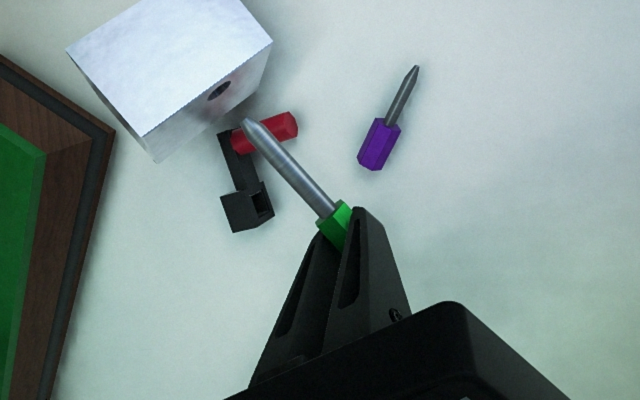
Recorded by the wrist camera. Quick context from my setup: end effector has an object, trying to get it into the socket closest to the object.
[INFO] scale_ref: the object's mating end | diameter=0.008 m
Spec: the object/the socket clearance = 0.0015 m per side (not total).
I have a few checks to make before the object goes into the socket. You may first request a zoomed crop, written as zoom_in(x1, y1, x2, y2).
zoom_in(150, 30, 300, 180)
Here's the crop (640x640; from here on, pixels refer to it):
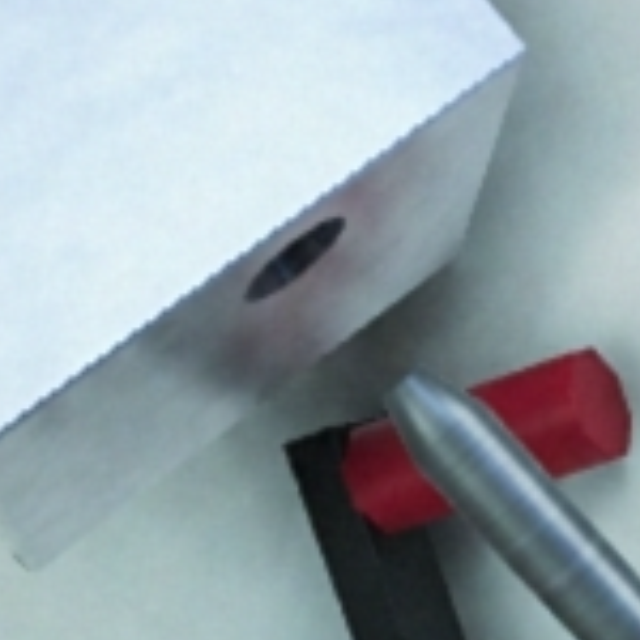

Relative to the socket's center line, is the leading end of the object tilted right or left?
Left

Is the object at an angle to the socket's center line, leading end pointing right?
No
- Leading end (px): [400, 380]
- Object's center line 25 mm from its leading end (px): [598, 596]
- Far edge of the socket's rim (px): [304, 271]
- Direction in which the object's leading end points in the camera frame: [-0.66, -0.73, -0.18]

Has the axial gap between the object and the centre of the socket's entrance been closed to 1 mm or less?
No
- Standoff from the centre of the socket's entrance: 13.5 mm
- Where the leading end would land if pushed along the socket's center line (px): [296, 256]
